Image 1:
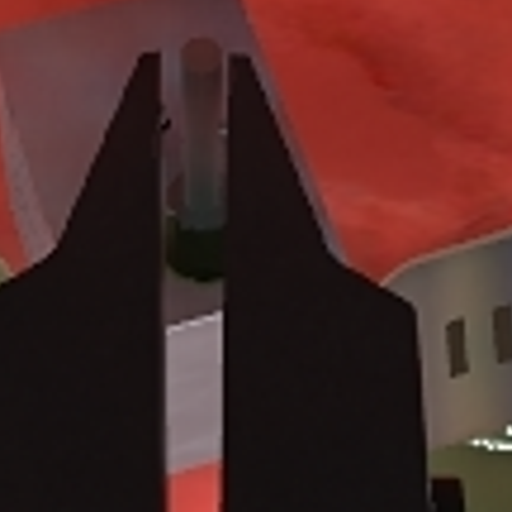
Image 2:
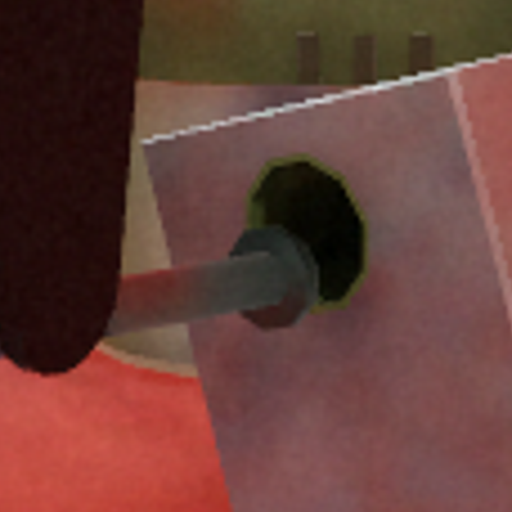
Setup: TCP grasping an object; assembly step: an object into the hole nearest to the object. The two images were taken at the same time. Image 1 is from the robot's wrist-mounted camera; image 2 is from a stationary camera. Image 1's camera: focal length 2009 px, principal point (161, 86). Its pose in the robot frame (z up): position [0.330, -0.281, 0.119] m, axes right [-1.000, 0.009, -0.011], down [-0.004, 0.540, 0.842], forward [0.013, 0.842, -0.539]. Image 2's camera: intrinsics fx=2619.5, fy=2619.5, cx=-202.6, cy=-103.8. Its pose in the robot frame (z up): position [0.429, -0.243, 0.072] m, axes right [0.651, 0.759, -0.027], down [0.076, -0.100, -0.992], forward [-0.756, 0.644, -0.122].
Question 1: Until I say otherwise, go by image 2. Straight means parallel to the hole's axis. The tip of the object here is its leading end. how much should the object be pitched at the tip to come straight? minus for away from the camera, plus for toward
+2°

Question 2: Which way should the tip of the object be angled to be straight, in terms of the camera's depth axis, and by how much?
Toward the camera, 2°

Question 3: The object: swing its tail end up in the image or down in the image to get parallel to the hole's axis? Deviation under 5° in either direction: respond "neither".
neither

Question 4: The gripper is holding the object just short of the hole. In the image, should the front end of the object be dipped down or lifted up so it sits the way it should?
up
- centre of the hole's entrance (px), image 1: (204, 238)
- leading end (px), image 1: (201, 208)
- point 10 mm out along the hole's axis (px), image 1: (205, 183)
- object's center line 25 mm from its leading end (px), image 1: (201, 77)
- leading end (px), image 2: (291, 274)
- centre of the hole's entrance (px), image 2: (305, 233)
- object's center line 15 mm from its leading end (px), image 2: (127, 304)
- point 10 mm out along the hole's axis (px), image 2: (198, 264)
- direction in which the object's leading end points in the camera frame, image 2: [0.75, -0.02, 0.66]
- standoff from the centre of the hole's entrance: 1.7 mm
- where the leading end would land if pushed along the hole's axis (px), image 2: (309, 268)
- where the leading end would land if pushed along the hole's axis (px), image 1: (201, 217)

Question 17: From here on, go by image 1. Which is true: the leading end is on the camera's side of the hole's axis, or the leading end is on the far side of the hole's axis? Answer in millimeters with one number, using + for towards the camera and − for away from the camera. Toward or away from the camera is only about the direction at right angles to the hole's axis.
-2.2

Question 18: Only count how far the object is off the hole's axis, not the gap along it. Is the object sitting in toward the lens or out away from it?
out
